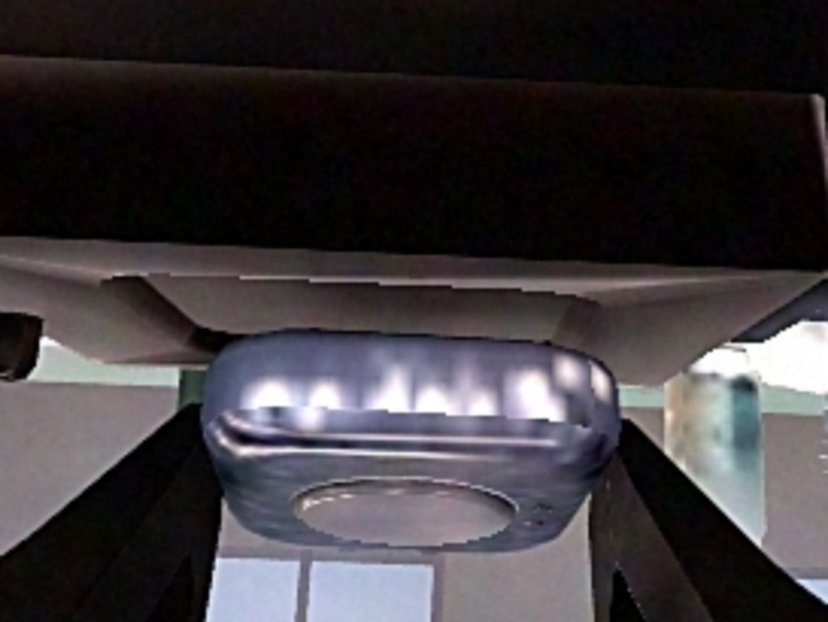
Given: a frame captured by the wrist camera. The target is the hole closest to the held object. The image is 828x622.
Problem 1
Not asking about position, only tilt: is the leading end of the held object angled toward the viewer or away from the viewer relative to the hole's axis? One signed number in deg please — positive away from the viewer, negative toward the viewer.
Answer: 14
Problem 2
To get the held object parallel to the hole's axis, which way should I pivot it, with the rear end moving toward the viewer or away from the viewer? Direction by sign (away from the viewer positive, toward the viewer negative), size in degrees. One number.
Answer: 14
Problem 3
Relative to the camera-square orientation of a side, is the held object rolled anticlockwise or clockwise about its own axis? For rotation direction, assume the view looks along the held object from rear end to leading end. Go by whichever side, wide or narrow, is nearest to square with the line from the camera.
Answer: Clockwise
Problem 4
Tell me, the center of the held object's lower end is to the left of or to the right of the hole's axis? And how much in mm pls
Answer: 5.4 mm right
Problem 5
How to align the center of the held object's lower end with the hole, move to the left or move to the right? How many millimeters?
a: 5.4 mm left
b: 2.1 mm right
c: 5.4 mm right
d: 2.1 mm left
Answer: a
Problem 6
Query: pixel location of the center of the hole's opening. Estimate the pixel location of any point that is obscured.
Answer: (364, 331)
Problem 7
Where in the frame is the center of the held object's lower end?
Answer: (409, 411)
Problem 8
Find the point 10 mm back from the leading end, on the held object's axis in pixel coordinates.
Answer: (404, 506)
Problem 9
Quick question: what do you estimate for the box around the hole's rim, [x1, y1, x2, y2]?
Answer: [74, 270, 616, 372]
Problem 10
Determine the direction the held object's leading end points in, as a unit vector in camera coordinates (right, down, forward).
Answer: [0.02, -0.85, 0.52]
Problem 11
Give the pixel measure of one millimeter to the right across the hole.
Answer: 9.1
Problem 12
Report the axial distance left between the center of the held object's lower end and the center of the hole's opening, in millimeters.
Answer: 8.6
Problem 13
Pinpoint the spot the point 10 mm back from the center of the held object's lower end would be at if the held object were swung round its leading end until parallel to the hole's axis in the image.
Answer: (404, 510)
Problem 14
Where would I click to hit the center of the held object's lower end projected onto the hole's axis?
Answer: (358, 411)
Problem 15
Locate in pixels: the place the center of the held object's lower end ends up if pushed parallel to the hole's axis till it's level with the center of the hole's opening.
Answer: (413, 329)
